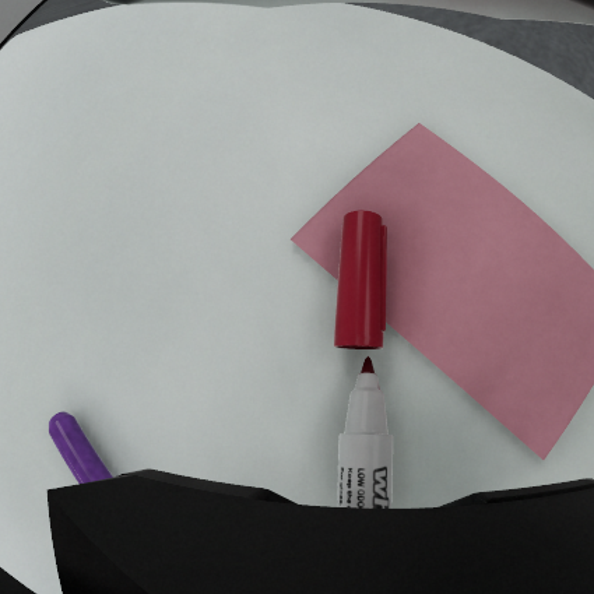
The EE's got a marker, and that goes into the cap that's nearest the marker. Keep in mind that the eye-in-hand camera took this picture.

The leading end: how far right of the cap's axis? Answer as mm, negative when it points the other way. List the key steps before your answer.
Leading end at [368, 356], cap at [358, 347]
Gap along the axis ≈ 2.5 mm
Pushed straight in, it lands at [368, 348]
Its miss has a component of 9.9 px right
Scale that way ≈ 3.15 px/mm
Offset = 9.9 / 3.15 = 3.1 mm
Answer: +3.1

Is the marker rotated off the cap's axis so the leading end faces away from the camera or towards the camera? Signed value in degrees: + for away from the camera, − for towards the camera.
+13
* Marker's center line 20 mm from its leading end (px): [366, 418]
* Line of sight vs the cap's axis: 86°
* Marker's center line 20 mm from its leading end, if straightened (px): [366, 418]
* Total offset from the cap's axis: 3.7 mm
